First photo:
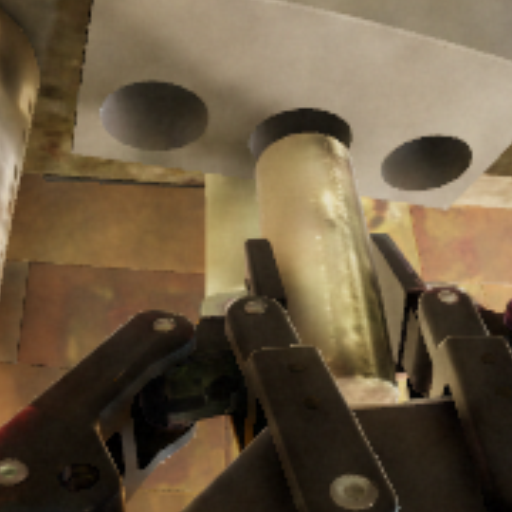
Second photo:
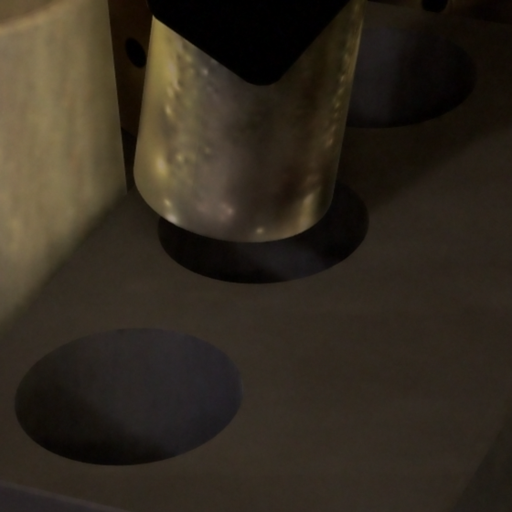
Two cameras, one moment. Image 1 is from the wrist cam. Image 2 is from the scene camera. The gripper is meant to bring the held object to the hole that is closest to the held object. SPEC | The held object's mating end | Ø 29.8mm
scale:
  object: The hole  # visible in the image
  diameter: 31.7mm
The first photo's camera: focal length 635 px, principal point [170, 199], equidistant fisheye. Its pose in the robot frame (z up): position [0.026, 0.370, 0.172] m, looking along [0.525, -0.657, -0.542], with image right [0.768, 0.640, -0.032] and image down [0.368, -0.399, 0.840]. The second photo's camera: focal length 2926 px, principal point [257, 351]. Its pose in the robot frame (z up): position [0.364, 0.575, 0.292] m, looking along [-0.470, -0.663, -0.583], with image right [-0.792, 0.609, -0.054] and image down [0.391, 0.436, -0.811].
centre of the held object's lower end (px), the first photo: [303, 168]
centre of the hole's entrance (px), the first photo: [301, 142]
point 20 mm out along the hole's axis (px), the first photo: [306, 196]
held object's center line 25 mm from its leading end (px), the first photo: [313, 230]
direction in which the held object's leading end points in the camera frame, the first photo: [0.03, -0.72, 0.69]
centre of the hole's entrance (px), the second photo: [263, 223]
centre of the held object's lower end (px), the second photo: [232, 185]
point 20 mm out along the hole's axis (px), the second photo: [255, 108]
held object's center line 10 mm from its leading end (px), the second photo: [241, 129]
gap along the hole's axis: 7.0 mm
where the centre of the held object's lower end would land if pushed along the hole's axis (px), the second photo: [235, 224]
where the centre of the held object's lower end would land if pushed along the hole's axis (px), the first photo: [301, 150]
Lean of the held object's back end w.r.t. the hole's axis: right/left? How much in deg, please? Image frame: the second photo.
10.3 deg right
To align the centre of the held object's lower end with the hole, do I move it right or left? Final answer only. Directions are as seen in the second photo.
right
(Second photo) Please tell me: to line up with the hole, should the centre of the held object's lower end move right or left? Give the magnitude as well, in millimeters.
4.1 mm right
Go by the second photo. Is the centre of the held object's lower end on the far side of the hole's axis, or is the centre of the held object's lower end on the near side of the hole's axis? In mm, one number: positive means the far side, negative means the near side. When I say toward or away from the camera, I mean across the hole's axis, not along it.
0.3
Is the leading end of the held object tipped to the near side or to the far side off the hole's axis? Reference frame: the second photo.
far side
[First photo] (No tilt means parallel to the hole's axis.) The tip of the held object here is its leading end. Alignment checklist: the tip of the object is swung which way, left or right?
left
